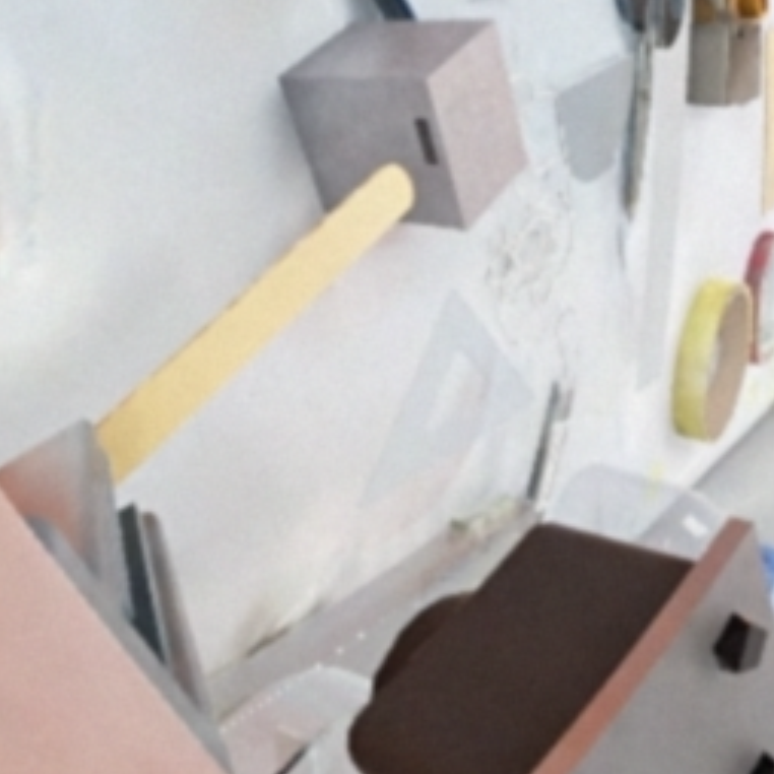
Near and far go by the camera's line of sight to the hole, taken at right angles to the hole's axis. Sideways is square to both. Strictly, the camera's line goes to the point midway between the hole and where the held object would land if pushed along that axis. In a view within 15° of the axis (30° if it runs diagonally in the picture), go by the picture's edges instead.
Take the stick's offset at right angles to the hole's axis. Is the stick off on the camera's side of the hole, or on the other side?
the camera's side
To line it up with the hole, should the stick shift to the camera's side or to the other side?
the other side
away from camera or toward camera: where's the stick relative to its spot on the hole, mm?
toward camera, 2.4 mm
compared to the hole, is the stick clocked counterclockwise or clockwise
counterclockwise
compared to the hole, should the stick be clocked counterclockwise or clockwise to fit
clockwise
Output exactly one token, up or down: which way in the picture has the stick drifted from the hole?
down
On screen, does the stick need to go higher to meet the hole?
Yes
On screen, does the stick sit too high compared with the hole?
No
